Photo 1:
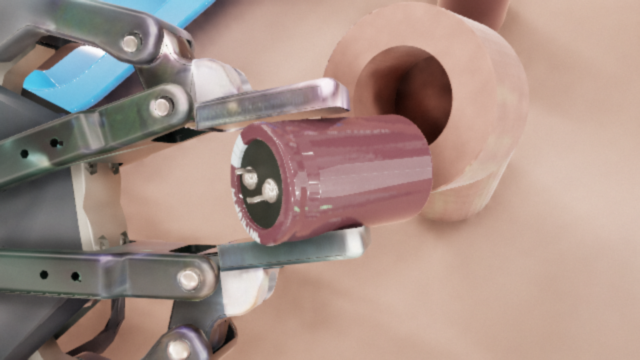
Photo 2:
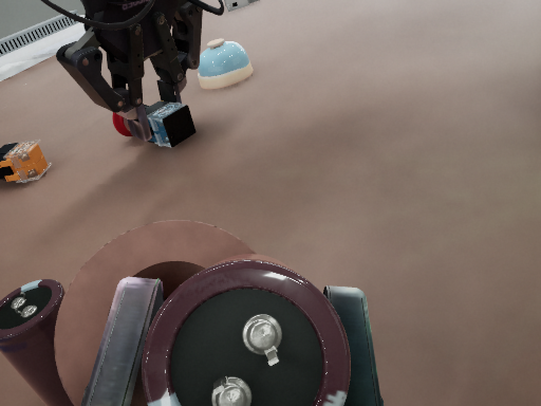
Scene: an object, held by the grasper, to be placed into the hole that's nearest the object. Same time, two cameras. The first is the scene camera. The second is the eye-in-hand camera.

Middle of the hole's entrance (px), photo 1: (400, 100)
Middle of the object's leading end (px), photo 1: (397, 167)
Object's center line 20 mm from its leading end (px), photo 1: (340, 174)
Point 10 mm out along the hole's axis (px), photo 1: (385, 99)
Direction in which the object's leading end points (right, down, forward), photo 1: [0.82, -0.10, 0.57]
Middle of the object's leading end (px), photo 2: (250, 317)
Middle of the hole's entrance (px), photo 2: (171, 320)
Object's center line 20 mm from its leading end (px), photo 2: (249, 333)
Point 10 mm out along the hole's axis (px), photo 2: (166, 310)
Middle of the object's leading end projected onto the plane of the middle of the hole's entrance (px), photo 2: (249, 326)
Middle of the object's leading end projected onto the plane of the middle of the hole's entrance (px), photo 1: (409, 166)
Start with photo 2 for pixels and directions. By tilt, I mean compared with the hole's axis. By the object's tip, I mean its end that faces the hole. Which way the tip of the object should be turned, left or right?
It should be turned to the left.
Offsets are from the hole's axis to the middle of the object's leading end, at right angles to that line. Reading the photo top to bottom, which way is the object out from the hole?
Toward the bottom
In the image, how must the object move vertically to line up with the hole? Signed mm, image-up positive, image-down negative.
+1.0 mm
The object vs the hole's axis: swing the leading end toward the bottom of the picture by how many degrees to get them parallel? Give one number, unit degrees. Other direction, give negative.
22.7
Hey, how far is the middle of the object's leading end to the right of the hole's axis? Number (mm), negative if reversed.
19.5
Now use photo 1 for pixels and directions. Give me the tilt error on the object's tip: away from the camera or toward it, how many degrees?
Toward the camera, 22.7°
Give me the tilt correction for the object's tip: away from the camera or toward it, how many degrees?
Away from the camera, 22.7°
